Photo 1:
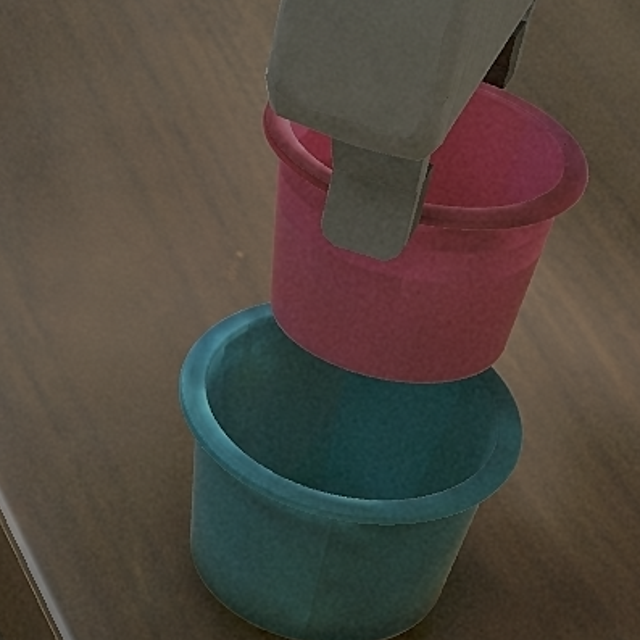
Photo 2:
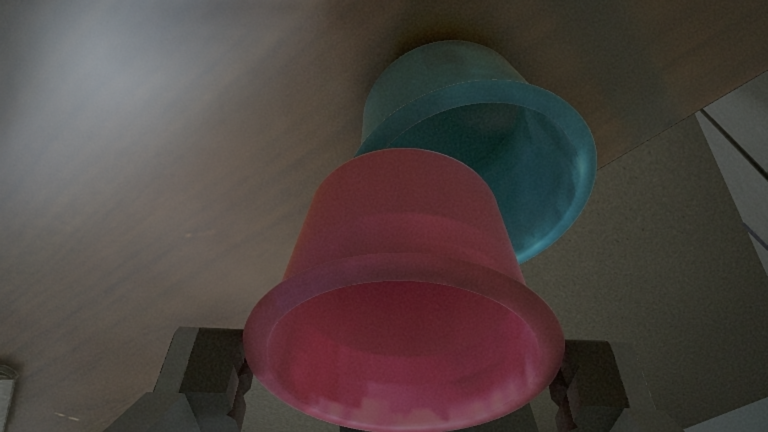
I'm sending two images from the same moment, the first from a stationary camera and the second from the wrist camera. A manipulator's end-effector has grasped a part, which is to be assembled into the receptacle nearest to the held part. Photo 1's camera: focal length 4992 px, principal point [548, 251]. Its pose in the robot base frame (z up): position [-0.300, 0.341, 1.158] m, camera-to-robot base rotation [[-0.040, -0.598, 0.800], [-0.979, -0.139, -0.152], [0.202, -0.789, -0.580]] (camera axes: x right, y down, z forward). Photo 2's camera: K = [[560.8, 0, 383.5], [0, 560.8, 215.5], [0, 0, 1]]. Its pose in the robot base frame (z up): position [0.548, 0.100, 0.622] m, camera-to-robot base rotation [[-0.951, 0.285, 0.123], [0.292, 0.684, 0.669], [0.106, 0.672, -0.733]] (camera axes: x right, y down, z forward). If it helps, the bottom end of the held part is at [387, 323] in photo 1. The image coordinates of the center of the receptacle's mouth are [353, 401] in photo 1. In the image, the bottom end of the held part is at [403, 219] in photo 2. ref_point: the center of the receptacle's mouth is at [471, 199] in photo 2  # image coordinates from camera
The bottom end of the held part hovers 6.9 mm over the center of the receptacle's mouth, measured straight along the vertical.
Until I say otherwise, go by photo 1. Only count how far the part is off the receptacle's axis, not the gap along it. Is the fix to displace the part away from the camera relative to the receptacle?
No
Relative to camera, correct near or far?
Near
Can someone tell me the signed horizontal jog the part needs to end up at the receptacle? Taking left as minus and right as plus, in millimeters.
-3.3 mm
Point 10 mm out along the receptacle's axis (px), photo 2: [479, 222]
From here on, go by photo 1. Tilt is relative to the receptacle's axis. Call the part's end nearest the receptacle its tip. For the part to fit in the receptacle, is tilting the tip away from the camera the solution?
Yes
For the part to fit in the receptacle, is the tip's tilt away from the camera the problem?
No
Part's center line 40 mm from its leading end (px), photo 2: [402, 342]
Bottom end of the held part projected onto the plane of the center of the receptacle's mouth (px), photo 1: [381, 348]
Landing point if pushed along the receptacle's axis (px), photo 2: [400, 203]
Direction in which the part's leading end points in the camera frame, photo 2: [0.03, -0.70, 0.71]
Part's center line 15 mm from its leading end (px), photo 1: [400, 264]
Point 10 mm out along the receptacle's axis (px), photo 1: [361, 365]
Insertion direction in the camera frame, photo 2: [-0.11, -0.67, 0.73]
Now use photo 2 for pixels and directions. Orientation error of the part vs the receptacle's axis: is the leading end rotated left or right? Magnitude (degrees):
Right, 8.3°
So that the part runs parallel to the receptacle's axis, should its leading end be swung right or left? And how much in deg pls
Left, 8.3°
